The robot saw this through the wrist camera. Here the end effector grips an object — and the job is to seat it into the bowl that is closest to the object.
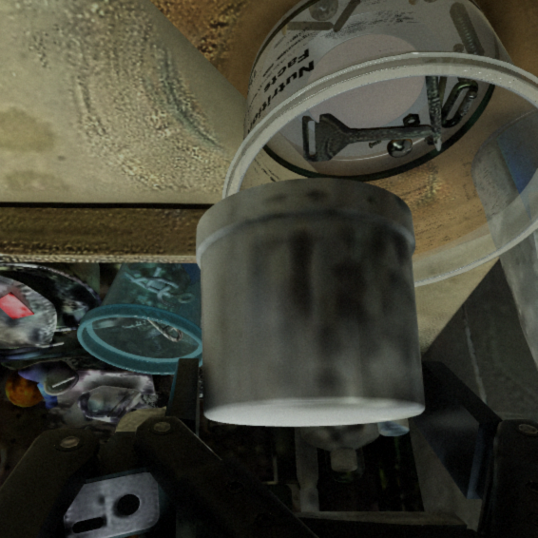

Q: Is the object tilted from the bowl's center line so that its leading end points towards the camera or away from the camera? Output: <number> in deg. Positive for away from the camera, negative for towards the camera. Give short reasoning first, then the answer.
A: If it were straight, the object would be seen about 54° from end-on
It's seen about 65° from end-on
Its tail end leans 65 - 54 = 11° away from the camera, so its leading end points towards the camera
=> -11
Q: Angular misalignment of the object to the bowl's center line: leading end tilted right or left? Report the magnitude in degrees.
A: 2 degrees right
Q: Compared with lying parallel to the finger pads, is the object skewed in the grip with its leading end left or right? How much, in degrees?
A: 1 degree left
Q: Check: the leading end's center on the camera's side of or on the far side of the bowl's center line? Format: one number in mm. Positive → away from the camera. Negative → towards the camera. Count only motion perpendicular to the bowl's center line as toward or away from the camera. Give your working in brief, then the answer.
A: Leading end at [301, 233], bowl at [387, 208]
Gap along the axis ≈ 10.9 mm
Pushed straight in, it lands at [299, 208]
Its miss has a component of 14.1 px towards the camera
Scale that way ≈ 1.8 px/mm
Offset = 14.1 / 1.8 = 7.8 mm
=> -7.8
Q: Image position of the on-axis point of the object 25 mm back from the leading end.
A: [306, 305]
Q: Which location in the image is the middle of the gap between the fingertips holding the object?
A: [304, 379]
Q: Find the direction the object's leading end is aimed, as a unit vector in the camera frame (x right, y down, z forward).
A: [-0.01, -0.93, 0.36]
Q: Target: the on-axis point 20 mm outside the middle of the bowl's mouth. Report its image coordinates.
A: [396, 256]
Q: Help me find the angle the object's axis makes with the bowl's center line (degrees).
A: 11
